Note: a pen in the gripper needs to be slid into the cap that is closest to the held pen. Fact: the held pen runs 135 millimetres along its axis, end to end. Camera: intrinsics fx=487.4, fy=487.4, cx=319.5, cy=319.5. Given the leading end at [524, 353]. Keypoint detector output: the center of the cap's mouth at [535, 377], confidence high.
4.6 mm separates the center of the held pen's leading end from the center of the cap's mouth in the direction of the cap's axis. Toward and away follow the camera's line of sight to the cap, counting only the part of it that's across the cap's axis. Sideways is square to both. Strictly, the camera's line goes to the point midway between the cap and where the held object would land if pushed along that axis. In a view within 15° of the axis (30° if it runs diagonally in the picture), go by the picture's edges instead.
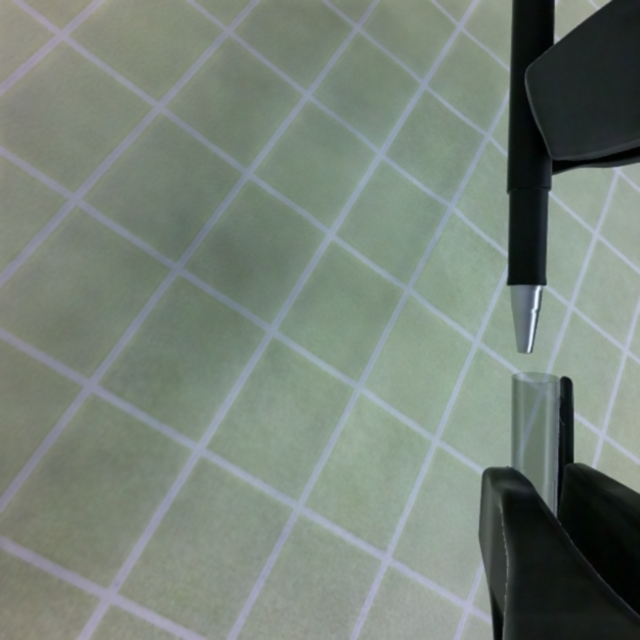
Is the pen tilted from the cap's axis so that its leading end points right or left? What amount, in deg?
Left, 1 degree

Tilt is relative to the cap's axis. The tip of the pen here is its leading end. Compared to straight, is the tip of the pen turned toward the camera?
Yes

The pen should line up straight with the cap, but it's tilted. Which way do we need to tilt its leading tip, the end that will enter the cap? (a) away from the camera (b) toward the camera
a

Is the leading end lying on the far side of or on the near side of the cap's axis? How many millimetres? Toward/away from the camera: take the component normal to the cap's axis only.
Far side, 4 mm

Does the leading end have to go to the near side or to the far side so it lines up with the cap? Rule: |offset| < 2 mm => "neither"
Near side
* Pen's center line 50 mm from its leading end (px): [530, 132]
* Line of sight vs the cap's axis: 76 degrees
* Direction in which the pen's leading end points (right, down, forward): [-0.01, 1.00, 0.03]
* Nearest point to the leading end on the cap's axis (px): [535, 356]
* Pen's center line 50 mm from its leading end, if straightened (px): [528, 125]
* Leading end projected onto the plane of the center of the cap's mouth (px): [524, 372]
